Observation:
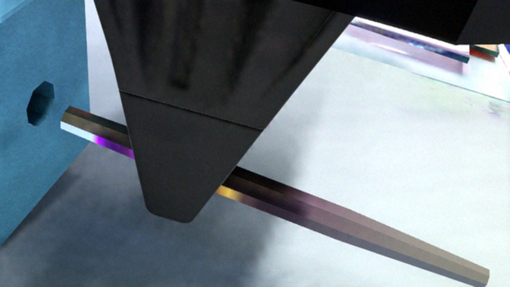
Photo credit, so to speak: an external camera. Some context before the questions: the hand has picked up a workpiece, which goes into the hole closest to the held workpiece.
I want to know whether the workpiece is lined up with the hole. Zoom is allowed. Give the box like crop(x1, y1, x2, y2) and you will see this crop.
crop(0, 40, 130, 170)
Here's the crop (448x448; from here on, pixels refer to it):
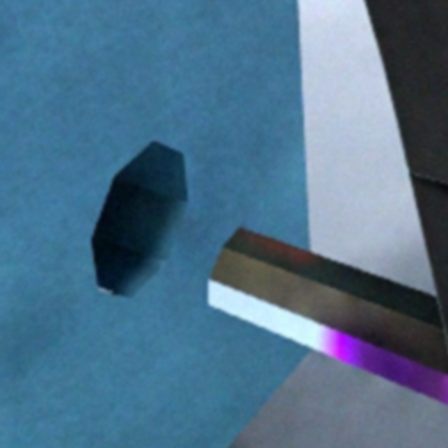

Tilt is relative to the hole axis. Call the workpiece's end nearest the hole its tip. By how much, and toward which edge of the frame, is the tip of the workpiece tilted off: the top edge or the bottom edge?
2.0° toward the top edge

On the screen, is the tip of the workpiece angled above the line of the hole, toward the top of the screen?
Yes

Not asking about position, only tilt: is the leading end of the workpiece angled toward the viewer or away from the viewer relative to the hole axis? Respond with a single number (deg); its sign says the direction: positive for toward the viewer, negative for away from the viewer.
5.3

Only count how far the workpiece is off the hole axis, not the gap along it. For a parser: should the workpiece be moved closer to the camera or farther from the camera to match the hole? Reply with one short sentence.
It should be moved closer to the camera.
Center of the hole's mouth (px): (141, 220)
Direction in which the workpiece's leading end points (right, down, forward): [-0.93, -0.36, 0.04]
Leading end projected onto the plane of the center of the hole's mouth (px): (147, 238)
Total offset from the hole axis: 1.8 mm
